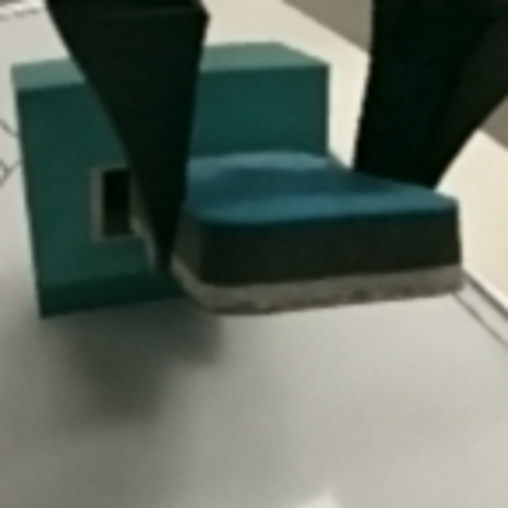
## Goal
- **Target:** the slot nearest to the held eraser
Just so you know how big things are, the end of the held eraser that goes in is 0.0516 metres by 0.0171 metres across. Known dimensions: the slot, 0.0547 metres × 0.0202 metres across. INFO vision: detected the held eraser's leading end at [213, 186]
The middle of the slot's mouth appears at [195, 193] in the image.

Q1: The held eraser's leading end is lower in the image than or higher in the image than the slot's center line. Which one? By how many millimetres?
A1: Higher, 2 mm
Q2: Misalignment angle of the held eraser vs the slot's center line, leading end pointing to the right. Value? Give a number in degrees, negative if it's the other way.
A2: 0
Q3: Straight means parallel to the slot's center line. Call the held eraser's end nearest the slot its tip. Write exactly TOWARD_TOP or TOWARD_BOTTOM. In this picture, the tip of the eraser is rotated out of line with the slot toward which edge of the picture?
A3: TOWARD_BOTTOM
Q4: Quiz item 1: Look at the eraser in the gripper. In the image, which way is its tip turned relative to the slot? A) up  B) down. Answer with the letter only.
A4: B
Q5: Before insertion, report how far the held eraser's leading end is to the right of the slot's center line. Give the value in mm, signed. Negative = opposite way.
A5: 5
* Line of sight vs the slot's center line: 20 degrees
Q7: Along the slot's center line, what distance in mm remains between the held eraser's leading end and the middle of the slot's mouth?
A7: Hard to tell from this far: about 0 to 26 mm. A closer look would settle it.
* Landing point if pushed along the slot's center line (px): [211, 184]
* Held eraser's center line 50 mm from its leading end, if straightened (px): [263, 242]
